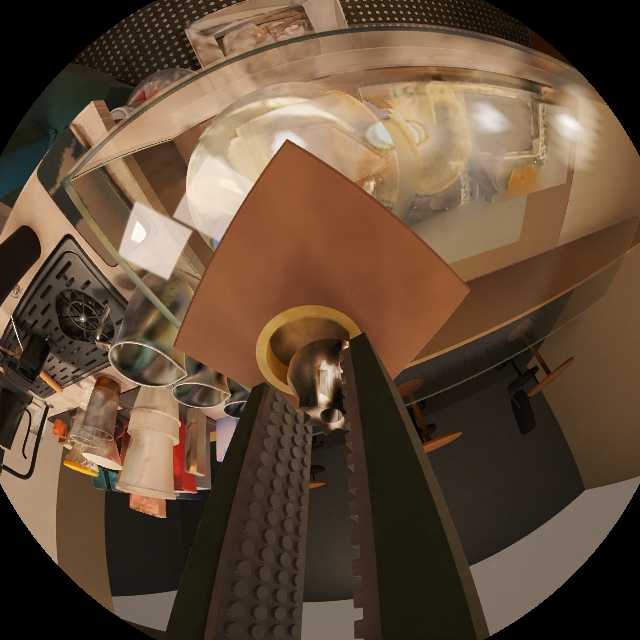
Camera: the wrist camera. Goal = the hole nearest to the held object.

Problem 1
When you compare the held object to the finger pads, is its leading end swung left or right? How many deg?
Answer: 0°
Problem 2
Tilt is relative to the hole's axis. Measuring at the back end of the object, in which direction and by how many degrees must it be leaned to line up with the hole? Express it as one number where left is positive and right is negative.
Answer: -5°
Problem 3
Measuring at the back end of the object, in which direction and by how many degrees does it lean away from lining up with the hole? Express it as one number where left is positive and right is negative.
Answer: +5°
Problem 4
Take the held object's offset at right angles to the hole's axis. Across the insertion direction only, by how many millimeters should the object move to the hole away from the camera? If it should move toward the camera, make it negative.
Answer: -5.1 mm
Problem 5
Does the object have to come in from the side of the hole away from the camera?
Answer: Yes
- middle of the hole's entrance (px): (311, 356)
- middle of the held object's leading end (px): (330, 374)
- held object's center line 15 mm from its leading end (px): (330, 408)
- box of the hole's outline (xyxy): [265, 315, 355, 390]
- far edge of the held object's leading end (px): (333, 404)
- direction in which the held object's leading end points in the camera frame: [0.02, -0.43, 0.90]
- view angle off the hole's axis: 34°
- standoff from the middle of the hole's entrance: 4.2 mm
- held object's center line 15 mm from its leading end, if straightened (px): (335, 407)
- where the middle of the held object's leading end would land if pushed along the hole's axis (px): (328, 367)
